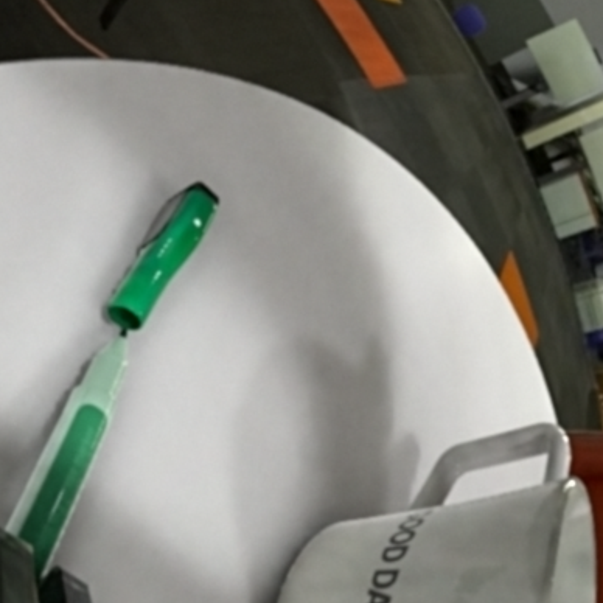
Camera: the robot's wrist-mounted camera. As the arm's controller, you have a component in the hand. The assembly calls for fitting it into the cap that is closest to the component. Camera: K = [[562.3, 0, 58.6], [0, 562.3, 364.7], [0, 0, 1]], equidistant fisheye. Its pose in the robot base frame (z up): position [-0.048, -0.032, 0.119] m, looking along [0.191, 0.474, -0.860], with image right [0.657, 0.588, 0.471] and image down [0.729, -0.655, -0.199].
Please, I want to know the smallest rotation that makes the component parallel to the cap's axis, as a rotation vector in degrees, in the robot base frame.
[15, 2, 1]
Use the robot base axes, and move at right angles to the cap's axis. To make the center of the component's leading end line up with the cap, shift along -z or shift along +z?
+z
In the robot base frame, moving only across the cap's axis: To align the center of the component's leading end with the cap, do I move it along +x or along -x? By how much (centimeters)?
0.22 cm -x
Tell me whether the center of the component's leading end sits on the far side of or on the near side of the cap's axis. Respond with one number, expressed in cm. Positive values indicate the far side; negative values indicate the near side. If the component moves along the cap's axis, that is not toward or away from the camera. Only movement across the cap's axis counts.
0.19
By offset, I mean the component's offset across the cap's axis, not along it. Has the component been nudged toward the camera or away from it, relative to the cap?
Away from it
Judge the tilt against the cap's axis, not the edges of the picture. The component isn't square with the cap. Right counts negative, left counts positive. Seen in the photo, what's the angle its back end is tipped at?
-4.5°
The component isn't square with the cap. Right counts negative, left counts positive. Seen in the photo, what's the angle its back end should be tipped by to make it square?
4.5°
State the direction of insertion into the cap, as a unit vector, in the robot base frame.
[-0.17, 0.98, 0.04]
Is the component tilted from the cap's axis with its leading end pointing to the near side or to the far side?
Far side
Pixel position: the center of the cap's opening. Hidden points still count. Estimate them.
(124, 318)
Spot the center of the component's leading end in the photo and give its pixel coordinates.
(126, 327)
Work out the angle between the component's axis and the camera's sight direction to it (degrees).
45.7
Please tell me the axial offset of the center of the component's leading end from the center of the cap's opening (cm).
0.09
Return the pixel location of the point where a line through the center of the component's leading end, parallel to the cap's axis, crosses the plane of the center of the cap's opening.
(128, 324)
